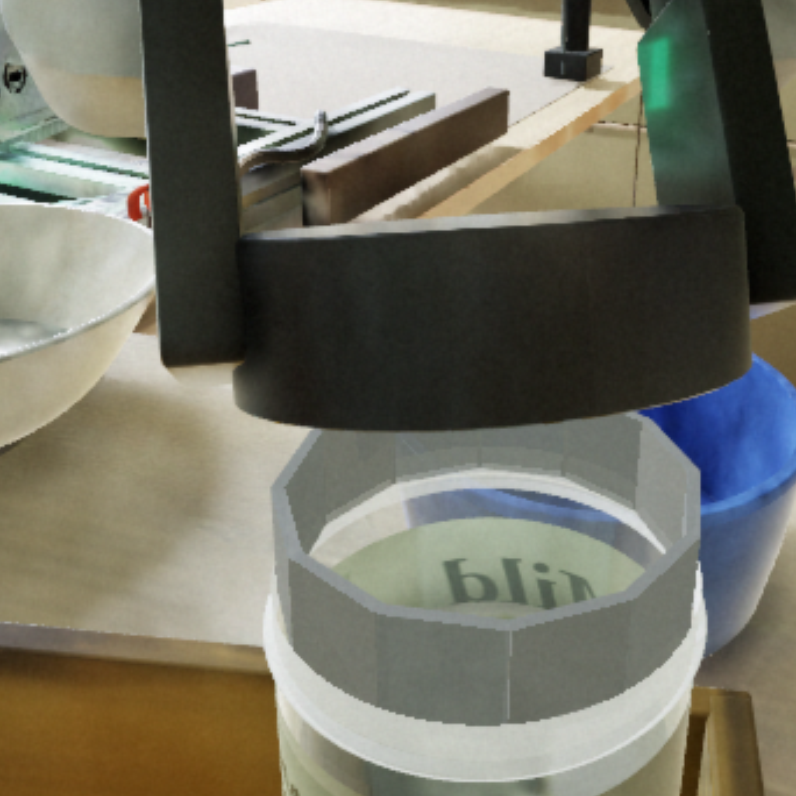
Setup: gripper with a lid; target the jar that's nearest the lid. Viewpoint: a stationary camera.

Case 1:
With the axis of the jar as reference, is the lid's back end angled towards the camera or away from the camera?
Away
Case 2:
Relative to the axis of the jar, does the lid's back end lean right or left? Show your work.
Leading end at (497, 372)
10 mm back along its center line: (491, 274)
If it were straight, that would be at (500, 281)
The difference has a component of 8.8 px left
At about 9.98 px/mm, that's 8.8 / 9.98 = 0.9 mm
Its back end leans asin(0.9 / 10) = 5° that way, so its leading end points right
Final answer: Left
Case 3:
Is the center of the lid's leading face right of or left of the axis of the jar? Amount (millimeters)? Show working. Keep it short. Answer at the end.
Leading end at (497, 372), jar at (492, 479)
Gap along the axis ≈ 12.6 mm
Pushed straight on, it lands at (494, 477)
Its miss has a component of 2.7 px right
Scale that way ≈ 9.41 px/mm
Offset = 2.7 / 9.41 = 0.3 mm
Final answer: 0.3 mm right
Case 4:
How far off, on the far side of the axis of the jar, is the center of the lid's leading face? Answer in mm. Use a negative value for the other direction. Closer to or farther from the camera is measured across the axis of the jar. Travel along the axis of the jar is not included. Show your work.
Leading end at (497, 372), jar at (492, 479)
Gap along the axis ≈ 12.6 mm
Pushed straight on, it lands at (494, 477)
Its miss has a component of 1.4 px away from the camera
Scale that way ≈ 5.34 px/mm
Offset = 1.4 / 5.34 = 0.3 mm
Final answer: 0.3
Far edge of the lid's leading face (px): (504, 336)
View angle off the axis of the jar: 56°
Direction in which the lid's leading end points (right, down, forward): [0.06, 1.00, 0.05]
